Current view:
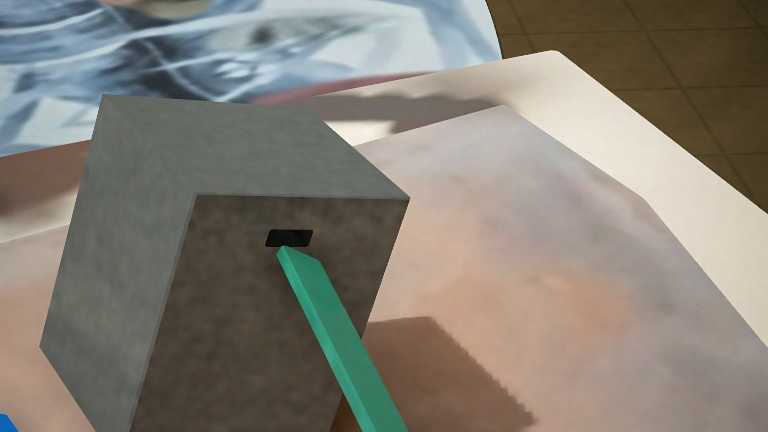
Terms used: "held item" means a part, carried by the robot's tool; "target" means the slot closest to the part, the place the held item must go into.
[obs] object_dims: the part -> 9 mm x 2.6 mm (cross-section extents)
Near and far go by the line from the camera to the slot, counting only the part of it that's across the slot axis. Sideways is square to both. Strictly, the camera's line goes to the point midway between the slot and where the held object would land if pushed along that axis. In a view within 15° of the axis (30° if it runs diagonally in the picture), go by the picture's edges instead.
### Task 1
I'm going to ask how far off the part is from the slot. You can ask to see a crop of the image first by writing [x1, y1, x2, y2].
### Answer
[220, 200, 380, 360]
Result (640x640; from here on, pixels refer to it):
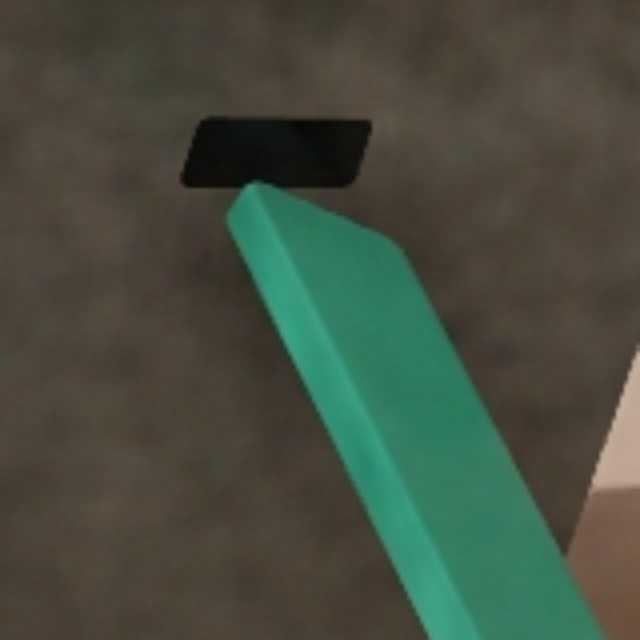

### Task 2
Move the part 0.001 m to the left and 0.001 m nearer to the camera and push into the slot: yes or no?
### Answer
No. That move goes the wrong way. Tilt the part's tail end 9.8° to the right and 10.4° further from the camera, pivoting on its leading end. Twist it 14.7° anticlockwise, as seen from its tail end. Move the part 0.001 m to the right and 0.001 m nearer to the camera. Then guide it straight in.

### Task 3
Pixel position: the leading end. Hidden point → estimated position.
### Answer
(308, 224)

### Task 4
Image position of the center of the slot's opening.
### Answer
(277, 152)

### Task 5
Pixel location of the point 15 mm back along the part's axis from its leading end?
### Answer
(392, 390)

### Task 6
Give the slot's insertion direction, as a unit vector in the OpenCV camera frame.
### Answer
[-0.53, -0.48, 0.70]

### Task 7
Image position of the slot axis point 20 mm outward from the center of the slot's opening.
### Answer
(485, 365)

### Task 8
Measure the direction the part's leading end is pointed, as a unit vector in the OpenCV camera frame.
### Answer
[-0.31, -0.49, 0.82]

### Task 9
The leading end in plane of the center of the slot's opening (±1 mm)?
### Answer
no

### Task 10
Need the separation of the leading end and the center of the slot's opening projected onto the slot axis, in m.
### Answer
0.004 m

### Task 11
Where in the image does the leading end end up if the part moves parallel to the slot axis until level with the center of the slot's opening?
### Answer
(271, 185)

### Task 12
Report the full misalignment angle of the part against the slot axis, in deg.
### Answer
14.2°
